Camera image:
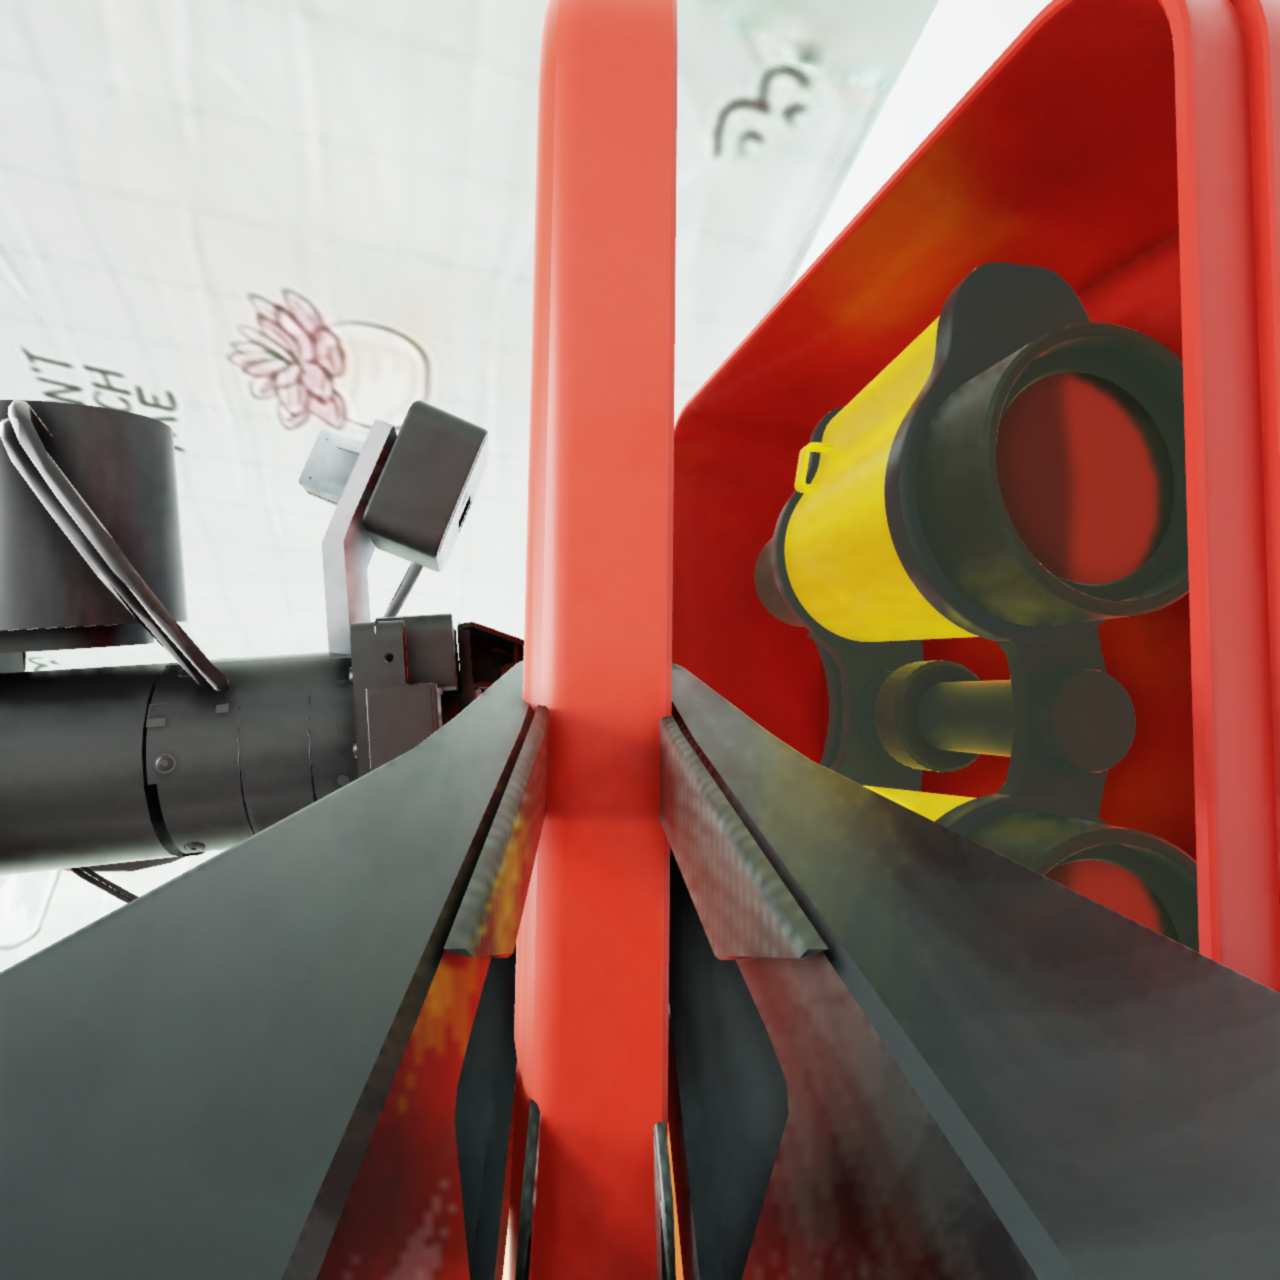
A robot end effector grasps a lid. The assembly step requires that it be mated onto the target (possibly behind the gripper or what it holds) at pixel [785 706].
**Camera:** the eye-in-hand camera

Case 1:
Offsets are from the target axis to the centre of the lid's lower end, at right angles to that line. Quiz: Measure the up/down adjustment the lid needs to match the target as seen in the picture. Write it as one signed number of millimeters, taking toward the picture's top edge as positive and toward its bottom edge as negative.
+9.4 mm
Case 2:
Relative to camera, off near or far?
Far
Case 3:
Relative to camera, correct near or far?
Near
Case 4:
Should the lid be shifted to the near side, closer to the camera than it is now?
Yes
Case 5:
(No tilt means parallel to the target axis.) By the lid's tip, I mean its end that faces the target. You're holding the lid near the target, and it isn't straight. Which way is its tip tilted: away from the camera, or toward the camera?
toward
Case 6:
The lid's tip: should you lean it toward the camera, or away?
away
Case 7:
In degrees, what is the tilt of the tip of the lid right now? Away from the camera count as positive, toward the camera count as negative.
-14°
